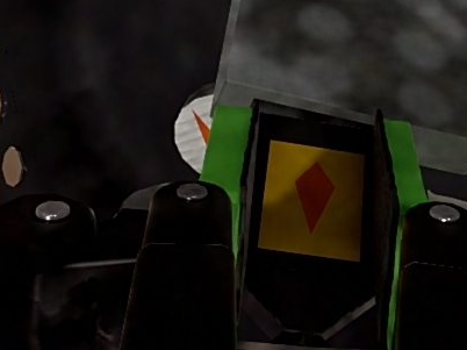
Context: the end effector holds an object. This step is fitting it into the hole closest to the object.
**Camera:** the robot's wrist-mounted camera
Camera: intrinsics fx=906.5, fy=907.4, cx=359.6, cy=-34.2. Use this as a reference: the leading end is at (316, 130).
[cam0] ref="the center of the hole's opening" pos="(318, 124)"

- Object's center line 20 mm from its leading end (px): (308, 222)
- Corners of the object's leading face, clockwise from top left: (256, 110), (382, 131), (372, 149), (250, 130)
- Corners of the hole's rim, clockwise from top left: (253, 97), (393, 130), (379, 148), (243, 118)
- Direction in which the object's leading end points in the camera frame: [0.04, -0.76, 0.65]
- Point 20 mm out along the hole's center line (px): (309, 208)
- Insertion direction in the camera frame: [0.06, -0.77, 0.64]
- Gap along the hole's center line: 9.6 mm
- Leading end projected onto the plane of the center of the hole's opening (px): (320, 90)
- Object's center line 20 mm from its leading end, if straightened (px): (306, 223)
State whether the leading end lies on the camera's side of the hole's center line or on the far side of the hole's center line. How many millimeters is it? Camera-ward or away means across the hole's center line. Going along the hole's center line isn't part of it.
14.3 mm to the camera's side
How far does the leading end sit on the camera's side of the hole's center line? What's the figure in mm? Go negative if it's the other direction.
+14.3
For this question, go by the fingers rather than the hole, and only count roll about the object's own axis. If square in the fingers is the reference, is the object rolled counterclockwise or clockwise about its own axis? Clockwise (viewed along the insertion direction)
Clockwise
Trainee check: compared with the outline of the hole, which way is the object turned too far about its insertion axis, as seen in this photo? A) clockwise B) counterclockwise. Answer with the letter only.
B
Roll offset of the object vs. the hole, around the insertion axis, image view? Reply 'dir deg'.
ccw 5
